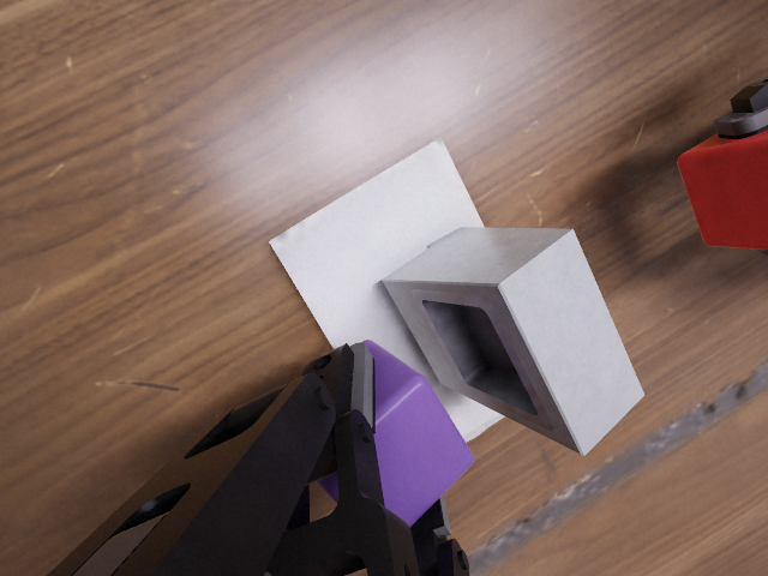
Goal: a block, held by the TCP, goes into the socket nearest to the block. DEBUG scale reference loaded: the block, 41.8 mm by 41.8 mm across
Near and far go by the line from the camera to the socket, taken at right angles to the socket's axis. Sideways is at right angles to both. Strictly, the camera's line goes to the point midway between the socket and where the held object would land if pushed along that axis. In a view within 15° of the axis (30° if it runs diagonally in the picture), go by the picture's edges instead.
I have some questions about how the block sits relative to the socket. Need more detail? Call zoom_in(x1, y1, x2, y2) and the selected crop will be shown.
zoom_in(250, 190, 580, 520)
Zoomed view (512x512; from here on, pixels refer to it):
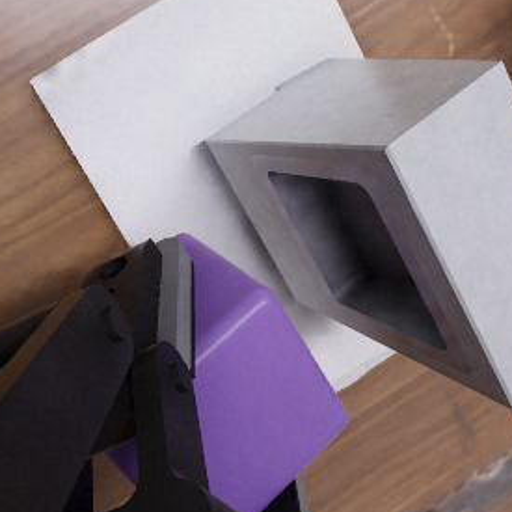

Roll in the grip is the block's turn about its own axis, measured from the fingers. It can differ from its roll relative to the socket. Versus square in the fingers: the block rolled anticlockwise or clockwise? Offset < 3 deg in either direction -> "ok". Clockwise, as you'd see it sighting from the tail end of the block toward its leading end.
ok

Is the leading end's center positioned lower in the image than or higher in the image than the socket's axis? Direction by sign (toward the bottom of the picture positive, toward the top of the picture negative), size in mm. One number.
-0.6

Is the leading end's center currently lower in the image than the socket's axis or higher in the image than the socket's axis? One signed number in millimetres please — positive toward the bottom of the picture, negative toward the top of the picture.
-0.6

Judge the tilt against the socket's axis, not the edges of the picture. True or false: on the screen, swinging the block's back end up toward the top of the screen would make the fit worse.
False

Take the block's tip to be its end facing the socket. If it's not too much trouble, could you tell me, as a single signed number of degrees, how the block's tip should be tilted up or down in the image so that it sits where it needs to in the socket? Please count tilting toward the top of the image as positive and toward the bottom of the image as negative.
-3°

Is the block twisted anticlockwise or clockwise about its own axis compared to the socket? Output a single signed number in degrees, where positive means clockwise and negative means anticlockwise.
10

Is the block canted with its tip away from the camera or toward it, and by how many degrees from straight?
Tip toward the camera, 3°

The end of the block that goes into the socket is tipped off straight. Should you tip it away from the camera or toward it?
away
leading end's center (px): (264, 316)
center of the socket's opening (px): (348, 253)
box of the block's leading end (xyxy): [184, 226, 356, 420]
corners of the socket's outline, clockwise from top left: (264, 170), (364, 183), (451, 354), (337, 302)
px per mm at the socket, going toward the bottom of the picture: 4.3
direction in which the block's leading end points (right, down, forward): [0.76, -0.59, 0.27]
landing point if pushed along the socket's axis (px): (346, 251)
